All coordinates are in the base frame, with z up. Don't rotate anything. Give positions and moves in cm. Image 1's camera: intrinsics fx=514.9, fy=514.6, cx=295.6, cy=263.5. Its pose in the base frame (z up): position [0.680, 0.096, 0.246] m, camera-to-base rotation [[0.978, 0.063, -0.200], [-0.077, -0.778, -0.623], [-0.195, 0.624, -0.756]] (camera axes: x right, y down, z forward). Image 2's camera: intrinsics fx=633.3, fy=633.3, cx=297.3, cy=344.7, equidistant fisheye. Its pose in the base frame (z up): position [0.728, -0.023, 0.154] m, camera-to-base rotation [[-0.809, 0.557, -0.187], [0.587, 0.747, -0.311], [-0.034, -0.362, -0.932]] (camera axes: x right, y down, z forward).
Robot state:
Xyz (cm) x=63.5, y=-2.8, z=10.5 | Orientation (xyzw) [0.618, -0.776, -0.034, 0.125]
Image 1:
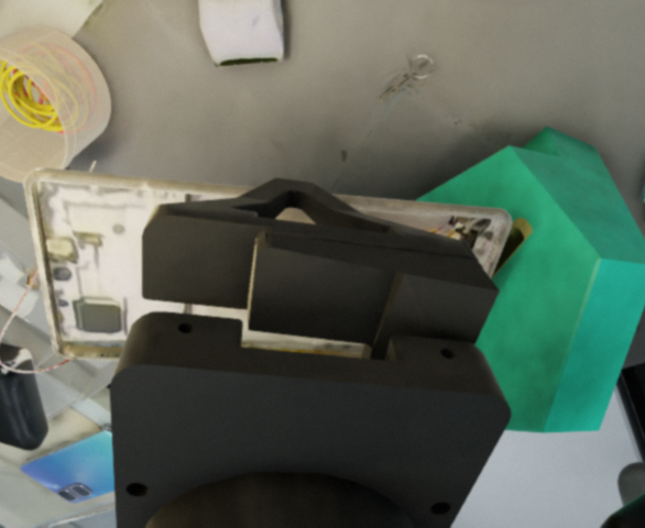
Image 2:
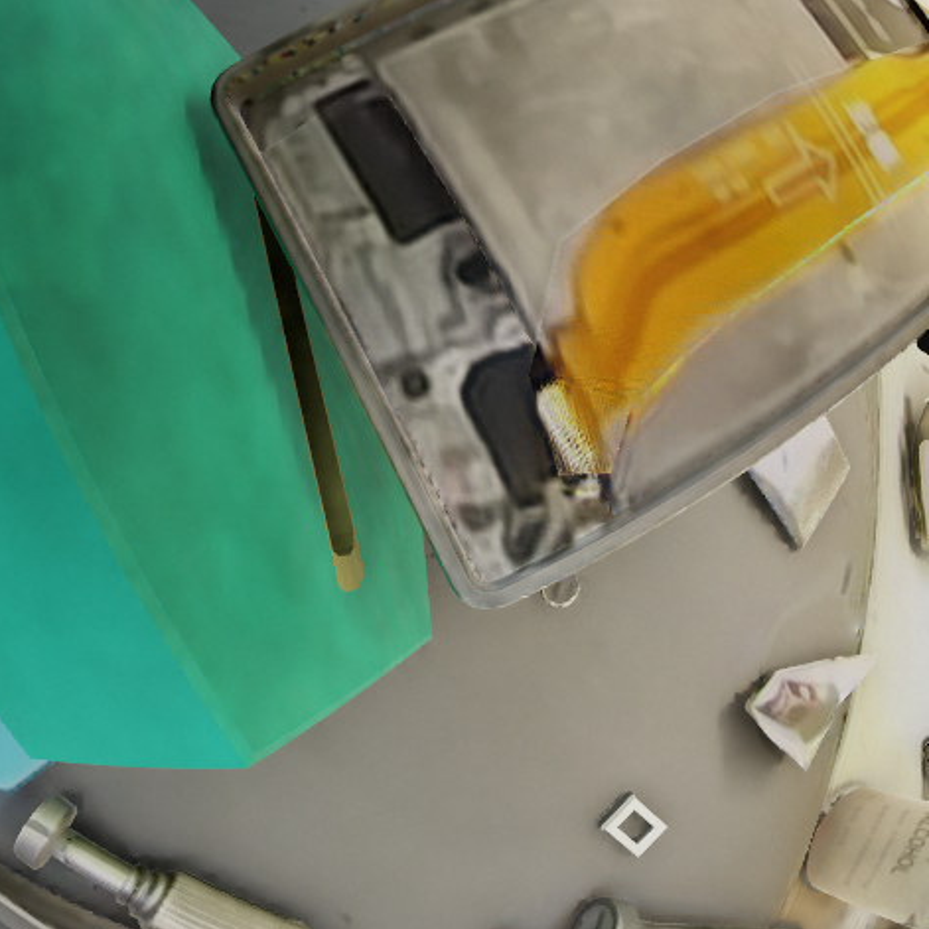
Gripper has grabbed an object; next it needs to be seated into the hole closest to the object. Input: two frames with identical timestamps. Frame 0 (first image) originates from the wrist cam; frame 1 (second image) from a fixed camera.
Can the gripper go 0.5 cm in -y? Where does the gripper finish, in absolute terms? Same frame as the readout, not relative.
x=63.5, y=-3.3, z=10.5

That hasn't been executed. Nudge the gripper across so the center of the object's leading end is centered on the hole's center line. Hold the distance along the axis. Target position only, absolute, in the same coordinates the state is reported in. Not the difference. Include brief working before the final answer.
Now at x=63.5, y=-2.8, z=10.5
Move by x=-1.0, y=-1.0, z=-1.2
x: 63.5 - 1.0 = 62.5
y: -2.8 - 1.0 = -3.8
z: 10.5 - 1.2 = 9.3
Answer: x=62.5, y=-3.8, z=9.3
